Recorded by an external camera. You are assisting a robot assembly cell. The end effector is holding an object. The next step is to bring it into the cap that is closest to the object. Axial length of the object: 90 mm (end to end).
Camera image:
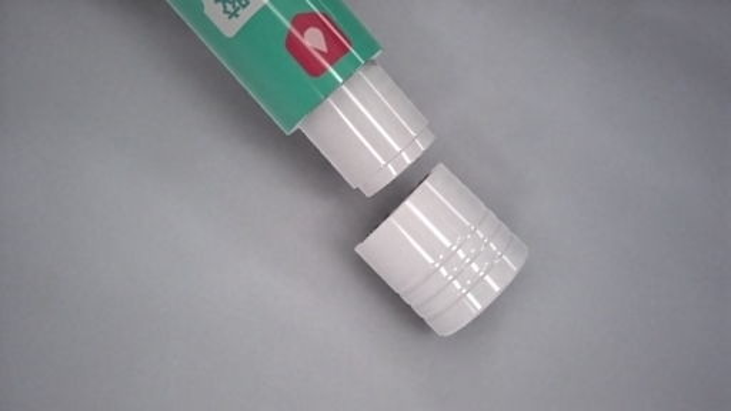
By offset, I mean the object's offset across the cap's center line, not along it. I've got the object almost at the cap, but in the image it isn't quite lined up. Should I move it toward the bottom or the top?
bottom
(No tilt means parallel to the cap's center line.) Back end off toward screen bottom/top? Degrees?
Toward screen top, 4°
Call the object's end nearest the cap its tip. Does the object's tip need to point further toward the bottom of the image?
No
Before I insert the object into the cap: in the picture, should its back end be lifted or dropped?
Dropped
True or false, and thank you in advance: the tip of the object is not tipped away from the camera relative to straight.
False
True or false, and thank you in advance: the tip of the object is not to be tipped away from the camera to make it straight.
True
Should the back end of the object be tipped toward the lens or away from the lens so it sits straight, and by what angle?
Away from the lens, 6°
